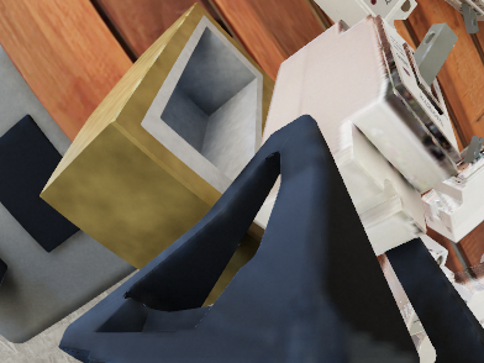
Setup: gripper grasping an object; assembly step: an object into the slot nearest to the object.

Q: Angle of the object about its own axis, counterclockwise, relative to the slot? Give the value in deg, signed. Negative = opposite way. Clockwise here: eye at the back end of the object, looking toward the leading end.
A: -1

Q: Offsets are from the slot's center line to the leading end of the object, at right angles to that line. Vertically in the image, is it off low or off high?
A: Low

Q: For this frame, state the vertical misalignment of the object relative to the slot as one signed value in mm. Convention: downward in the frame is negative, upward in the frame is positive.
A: -34 mm

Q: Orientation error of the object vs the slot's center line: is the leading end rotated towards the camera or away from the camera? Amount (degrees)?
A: 9° away

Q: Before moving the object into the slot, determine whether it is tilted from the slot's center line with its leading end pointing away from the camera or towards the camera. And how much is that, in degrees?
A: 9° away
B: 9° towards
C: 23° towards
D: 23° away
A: A

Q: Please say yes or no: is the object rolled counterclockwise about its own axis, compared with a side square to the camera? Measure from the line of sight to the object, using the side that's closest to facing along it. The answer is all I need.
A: yes

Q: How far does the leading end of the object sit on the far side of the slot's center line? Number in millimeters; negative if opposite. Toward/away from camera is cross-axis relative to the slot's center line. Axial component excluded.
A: -4

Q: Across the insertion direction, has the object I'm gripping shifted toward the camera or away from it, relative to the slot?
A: It has shifted toward the camera.

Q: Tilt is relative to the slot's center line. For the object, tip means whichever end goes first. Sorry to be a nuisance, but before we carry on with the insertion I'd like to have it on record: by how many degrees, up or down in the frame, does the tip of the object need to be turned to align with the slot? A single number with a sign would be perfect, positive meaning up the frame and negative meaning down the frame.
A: -2°

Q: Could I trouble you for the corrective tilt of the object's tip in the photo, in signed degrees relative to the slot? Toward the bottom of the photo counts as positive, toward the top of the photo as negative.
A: +2°

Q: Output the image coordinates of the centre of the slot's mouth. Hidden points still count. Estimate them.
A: (224, 94)

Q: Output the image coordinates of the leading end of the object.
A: (301, 154)

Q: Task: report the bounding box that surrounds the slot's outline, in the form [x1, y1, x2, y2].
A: [159, 25, 260, 197]

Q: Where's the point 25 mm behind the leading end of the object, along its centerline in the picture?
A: (359, 118)

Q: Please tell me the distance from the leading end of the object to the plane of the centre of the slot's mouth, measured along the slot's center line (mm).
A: 12

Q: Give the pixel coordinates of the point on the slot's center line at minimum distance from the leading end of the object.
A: (247, 75)

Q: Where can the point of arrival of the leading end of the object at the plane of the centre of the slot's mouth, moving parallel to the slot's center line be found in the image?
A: (276, 172)
